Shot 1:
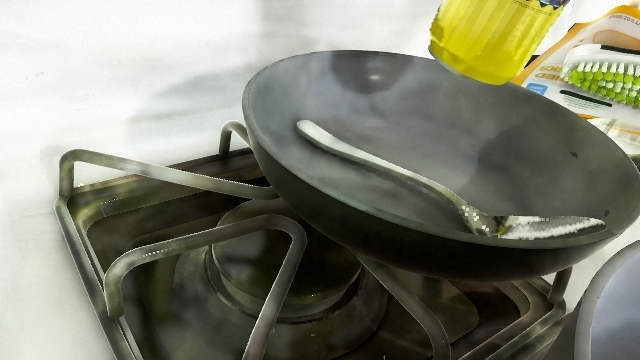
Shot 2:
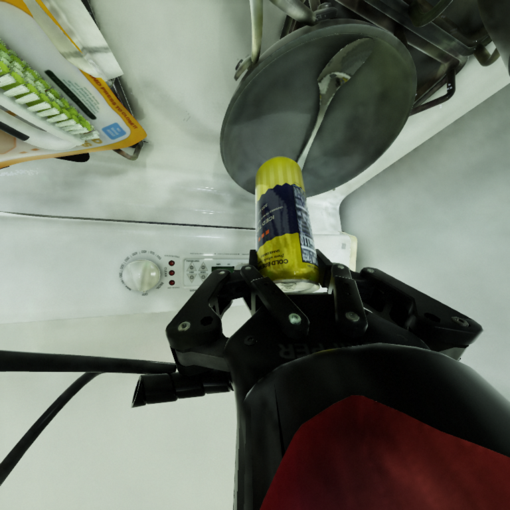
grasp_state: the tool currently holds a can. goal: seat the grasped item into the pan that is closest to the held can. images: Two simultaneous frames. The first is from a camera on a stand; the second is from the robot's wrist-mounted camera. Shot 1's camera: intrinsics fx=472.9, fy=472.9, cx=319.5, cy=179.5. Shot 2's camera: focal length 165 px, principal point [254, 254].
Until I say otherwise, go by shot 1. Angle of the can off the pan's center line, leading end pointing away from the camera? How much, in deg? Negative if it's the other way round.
1.2
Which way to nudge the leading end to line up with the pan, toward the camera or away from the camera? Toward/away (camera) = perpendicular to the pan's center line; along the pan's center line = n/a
Toward
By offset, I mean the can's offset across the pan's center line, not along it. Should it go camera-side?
Yes.
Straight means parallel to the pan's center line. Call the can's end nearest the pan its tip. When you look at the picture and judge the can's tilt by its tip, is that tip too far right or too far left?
The tip is too far left.
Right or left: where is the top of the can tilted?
right
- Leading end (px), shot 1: [464, 64]
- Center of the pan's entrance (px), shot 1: [436, 118]
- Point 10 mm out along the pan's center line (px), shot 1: [441, 101]
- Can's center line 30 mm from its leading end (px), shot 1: [494, 15]
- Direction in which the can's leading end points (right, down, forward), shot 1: [-0.34, 0.73, 0.60]
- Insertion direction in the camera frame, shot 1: [-0.14, 0.82, 0.55]
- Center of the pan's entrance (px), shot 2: [303, 154]
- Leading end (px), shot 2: [277, 173]
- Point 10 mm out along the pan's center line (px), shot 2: [304, 161]
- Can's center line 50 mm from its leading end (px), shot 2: [280, 204]
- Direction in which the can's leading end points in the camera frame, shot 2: [0.00, -0.91, 0.42]
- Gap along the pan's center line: 22 mm
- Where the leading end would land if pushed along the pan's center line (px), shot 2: [276, 159]
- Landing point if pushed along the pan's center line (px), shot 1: [453, 99]
